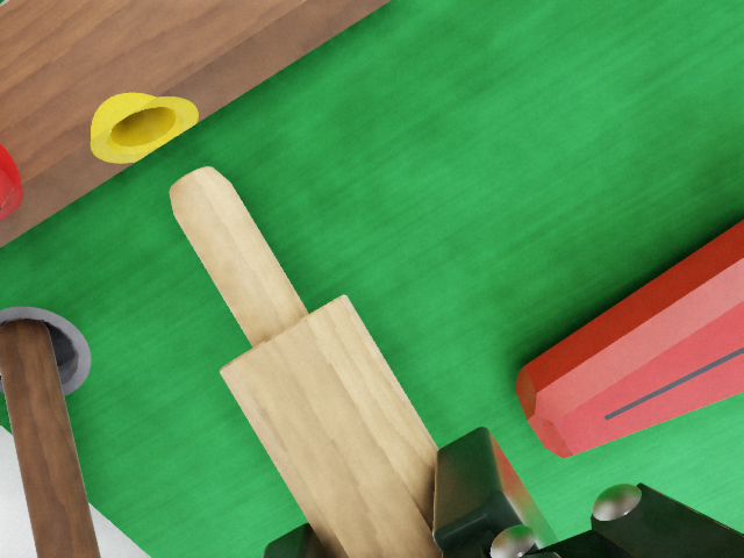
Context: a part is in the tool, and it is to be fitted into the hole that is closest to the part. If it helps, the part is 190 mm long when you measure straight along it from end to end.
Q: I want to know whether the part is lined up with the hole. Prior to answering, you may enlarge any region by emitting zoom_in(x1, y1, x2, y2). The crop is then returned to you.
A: zoom_in(20, 0, 430, 410)
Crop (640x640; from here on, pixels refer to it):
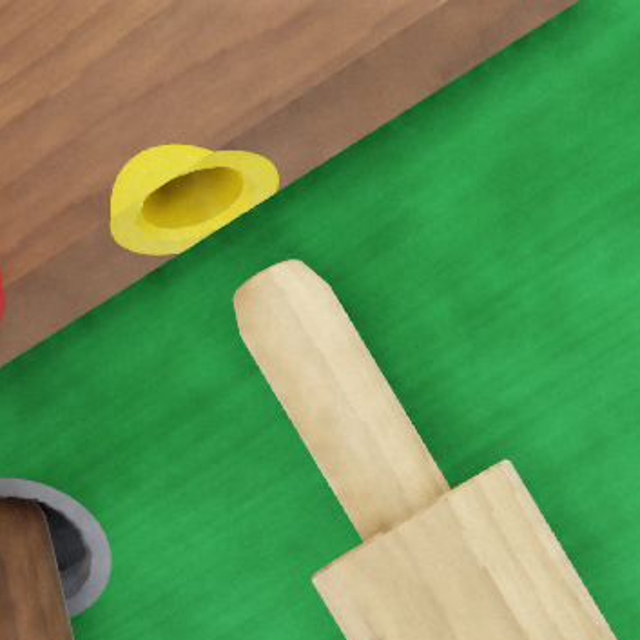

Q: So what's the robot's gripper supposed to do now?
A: Swing the part's rear end 6 degrees to the left and 12 degrees nearer to the camera, pivoting on its leading end. Shift the part 0.26 cm to the left. Then guide it straight in.
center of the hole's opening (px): (196, 203)
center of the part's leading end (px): (265, 278)
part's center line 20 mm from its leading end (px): (395, 495)
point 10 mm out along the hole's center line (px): (242, 308)
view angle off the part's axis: 77 degrees
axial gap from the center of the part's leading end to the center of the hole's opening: 0.86 cm
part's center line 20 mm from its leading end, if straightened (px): (367, 501)
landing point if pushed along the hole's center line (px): (225, 188)
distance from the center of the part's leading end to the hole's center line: 0.27 cm
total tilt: 14 degrees
